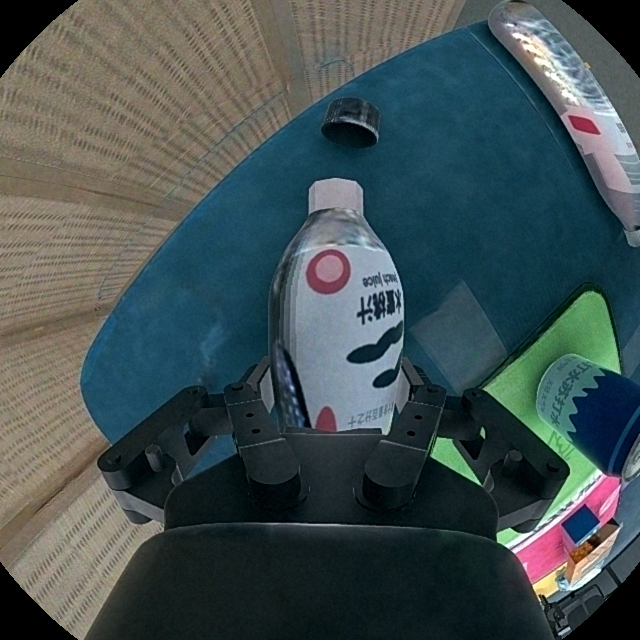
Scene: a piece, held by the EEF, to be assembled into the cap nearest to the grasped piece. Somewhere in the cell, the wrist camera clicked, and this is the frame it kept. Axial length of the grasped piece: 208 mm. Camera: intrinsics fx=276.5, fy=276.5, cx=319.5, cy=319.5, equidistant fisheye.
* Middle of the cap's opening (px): [349, 135]
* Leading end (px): [335, 188]
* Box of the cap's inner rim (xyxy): [324, 123, 374, 147]
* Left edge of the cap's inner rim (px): [323, 130]
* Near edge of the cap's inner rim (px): [351, 124]
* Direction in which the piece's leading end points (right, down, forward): [0.00, -1.00, -0.08]
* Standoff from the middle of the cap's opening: 37 mm
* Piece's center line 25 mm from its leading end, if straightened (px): [326, 233]
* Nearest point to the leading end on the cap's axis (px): [336, 192]
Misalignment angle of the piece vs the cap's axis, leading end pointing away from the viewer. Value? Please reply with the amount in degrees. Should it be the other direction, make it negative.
7
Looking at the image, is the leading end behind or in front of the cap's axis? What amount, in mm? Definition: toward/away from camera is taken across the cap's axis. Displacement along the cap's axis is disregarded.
8 mm in front
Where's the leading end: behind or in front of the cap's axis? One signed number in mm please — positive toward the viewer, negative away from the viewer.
8
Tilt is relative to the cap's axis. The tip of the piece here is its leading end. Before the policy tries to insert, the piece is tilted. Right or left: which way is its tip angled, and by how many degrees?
Left, 12 degrees
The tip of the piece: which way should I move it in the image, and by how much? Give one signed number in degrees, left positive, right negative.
-12°
